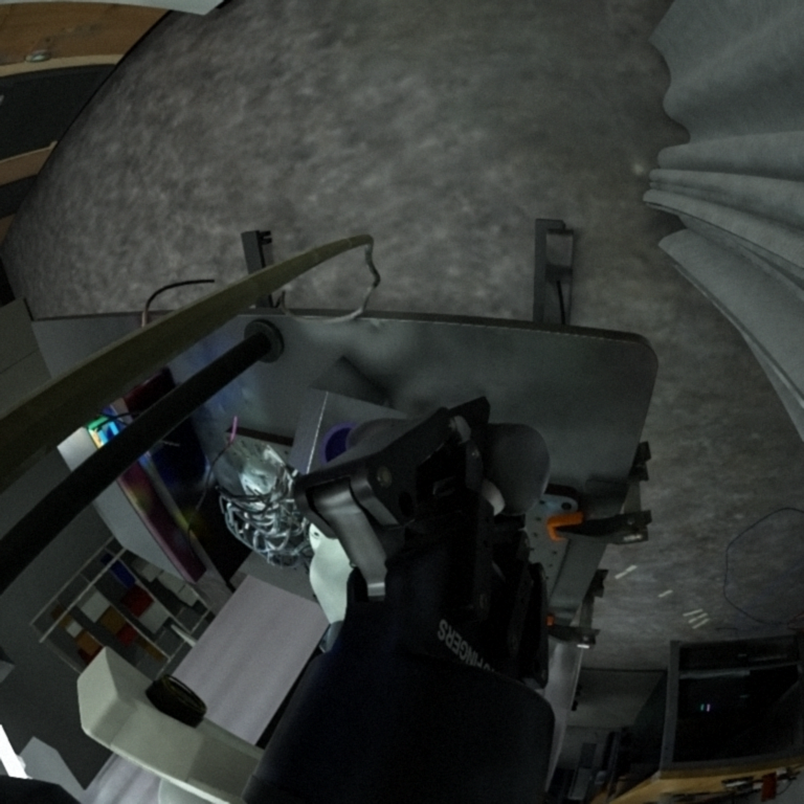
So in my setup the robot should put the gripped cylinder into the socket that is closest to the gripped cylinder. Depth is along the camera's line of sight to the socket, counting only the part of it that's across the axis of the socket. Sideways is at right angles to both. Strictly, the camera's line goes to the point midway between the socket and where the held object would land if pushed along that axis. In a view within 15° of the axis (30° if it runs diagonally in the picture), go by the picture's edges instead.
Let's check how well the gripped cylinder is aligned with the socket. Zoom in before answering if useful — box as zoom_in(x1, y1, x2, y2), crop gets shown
zoom_in(280, 340, 430, 490)
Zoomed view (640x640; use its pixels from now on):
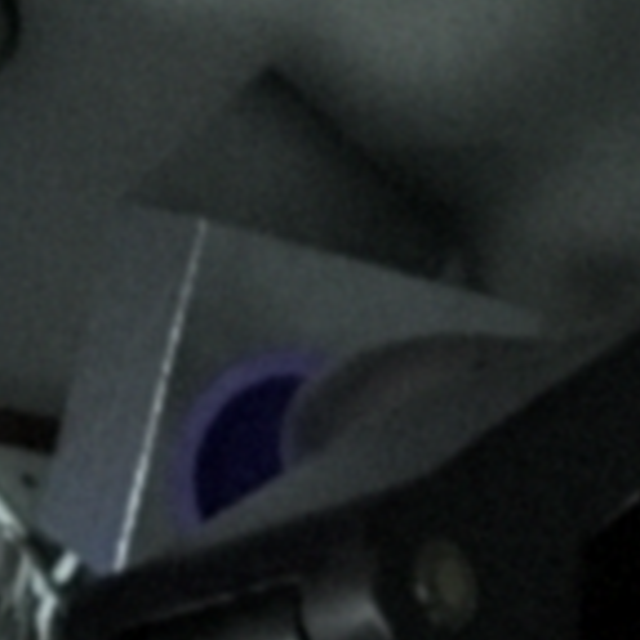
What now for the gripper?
Swing the gripped cylinder's rear end 5° toward the bottom of the picture, pivoting on its leading end. Move the gripped cylinder 9.6 mm toward the bottom of the picture and 9.9 mm to the far side. Then push it straight in.
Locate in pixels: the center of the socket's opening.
x=285, y=472
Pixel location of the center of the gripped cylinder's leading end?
x=343, y=438
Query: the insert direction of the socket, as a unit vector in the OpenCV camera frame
[-0.54, -0.09, 0.84]
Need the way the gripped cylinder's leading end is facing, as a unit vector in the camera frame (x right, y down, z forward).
[-0.55, -0.01, 0.84]
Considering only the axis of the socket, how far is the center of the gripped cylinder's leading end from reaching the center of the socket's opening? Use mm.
33.3 mm
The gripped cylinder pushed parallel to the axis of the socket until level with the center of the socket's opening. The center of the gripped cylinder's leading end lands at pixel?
x=262, y=406
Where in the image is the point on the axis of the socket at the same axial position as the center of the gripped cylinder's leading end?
x=367, y=510
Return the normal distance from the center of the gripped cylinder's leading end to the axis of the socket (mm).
13.8 mm
